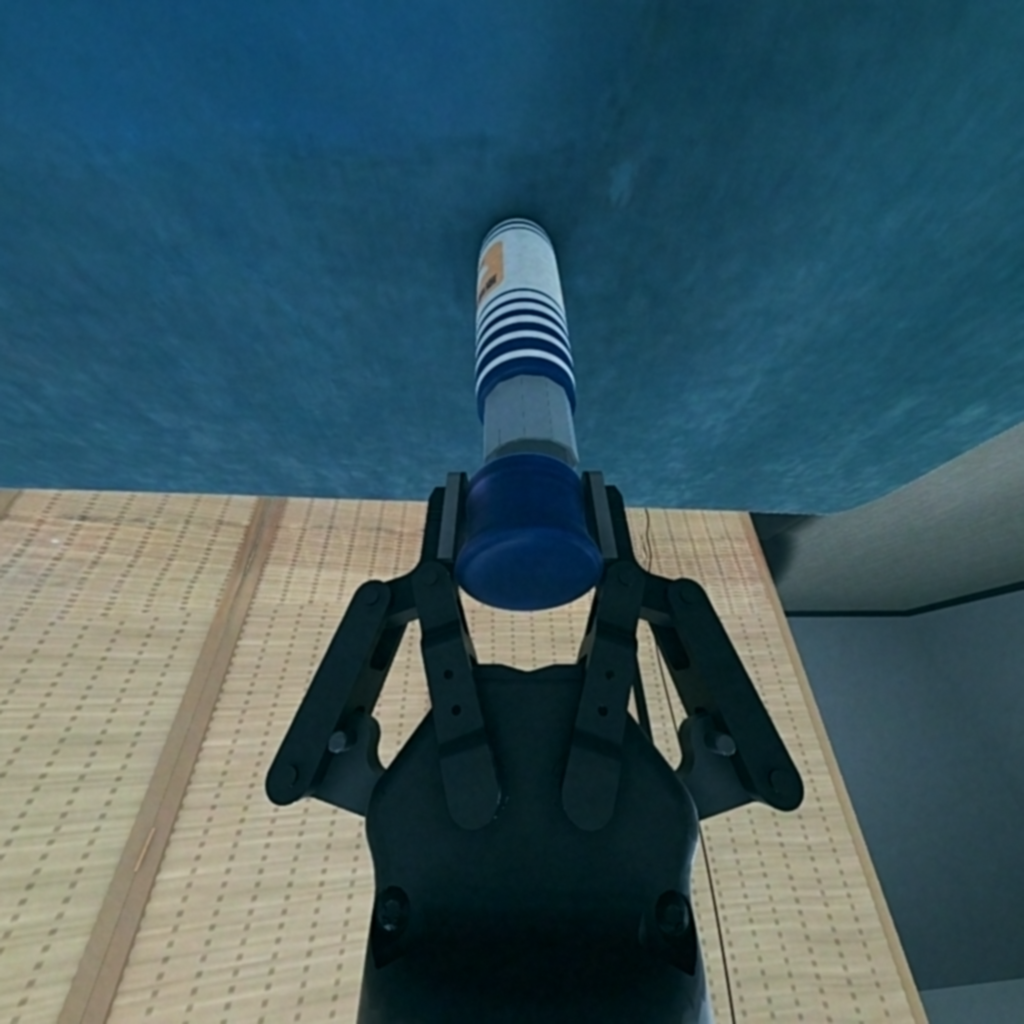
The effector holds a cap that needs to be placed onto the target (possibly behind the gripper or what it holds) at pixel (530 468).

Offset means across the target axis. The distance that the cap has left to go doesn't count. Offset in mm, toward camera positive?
1.1 mm
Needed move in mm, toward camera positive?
-1.1 mm
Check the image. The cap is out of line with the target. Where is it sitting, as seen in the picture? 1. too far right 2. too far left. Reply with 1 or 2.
2
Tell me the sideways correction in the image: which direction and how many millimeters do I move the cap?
Right, 3.3 mm
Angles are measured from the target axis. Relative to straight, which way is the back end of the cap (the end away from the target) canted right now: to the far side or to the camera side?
Camera side
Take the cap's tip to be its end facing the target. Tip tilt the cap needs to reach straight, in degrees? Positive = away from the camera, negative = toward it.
-11.2°
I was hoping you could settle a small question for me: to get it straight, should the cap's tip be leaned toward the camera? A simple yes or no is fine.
Yes
